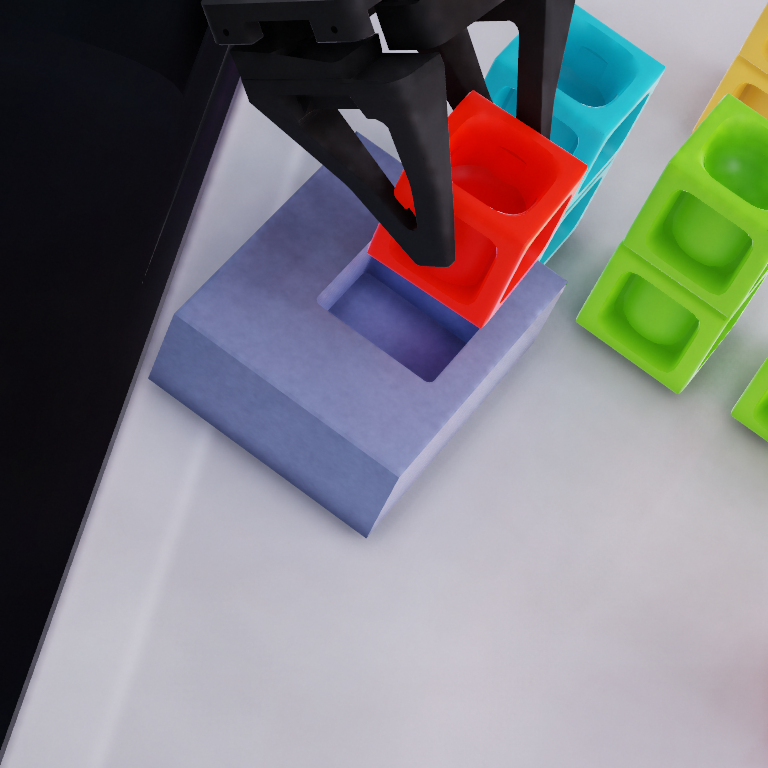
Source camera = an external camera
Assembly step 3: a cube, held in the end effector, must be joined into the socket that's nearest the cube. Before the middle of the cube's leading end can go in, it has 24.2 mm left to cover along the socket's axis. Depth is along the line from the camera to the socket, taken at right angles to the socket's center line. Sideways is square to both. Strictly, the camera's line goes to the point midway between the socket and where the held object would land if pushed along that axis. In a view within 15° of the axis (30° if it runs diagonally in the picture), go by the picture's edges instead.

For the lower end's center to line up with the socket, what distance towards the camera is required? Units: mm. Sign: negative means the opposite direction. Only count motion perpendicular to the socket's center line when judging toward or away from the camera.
6.0
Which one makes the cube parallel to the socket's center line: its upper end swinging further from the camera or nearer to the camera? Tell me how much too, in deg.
0°
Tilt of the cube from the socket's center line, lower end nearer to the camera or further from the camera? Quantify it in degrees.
0°
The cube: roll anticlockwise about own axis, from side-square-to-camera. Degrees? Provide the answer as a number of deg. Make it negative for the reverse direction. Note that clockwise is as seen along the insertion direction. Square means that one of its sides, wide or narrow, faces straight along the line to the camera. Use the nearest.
-10
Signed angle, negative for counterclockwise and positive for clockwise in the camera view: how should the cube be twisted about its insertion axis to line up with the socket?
2°
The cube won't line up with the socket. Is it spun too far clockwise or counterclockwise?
It's spun 2° too far counterclockwise.
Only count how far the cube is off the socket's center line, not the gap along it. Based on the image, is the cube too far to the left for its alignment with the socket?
No
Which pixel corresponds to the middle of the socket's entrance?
(409, 301)
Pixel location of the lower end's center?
(455, 252)
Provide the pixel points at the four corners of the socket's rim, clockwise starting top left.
(388, 221), (502, 303), (430, 384), (313, 300)
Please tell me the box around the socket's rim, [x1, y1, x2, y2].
[313, 221, 502, 384]
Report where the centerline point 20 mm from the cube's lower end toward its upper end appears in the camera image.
(474, 213)
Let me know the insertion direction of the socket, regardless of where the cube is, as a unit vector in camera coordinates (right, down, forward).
[-0.29, 0.57, 0.77]
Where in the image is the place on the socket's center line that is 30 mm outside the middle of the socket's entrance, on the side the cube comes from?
(437, 245)
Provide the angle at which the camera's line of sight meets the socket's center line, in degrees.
42
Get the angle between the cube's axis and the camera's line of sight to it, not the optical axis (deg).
42
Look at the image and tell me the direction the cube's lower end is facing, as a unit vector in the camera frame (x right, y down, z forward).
[-0.28, 0.57, 0.77]
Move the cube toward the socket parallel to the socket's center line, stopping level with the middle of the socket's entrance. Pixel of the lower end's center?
(432, 298)
